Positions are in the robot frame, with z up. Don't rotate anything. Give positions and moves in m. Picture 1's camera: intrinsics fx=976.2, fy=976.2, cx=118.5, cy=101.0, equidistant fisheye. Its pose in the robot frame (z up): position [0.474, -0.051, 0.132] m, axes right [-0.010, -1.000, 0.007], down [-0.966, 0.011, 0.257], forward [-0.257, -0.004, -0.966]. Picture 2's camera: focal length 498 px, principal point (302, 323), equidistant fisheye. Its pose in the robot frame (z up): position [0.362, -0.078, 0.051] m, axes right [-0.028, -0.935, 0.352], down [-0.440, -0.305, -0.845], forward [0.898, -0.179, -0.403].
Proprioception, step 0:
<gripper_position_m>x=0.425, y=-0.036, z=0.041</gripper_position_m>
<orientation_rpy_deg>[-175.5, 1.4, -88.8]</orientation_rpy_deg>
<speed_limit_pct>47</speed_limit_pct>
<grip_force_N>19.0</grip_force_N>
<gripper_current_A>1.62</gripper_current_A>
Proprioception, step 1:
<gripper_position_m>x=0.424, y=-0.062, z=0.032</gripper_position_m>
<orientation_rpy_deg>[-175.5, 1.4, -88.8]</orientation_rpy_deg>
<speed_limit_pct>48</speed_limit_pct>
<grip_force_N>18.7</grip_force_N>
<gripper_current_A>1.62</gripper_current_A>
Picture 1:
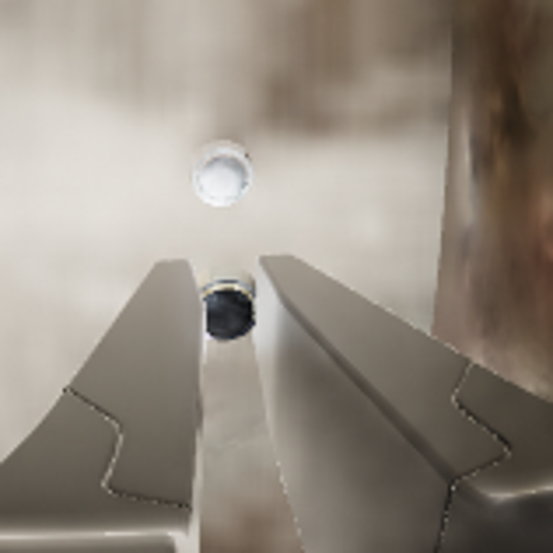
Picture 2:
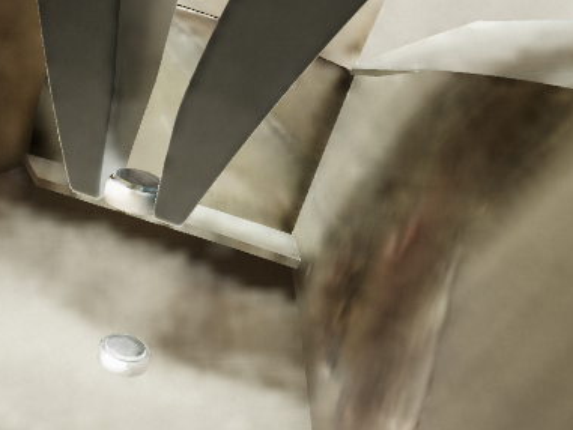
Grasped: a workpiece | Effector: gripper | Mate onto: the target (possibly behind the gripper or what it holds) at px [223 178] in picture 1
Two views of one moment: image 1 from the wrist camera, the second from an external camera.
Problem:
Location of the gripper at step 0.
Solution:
x=0.425, y=-0.036, z=0.041
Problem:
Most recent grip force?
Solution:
18.7 N
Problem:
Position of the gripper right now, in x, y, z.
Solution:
x=0.424, y=-0.062, z=0.032
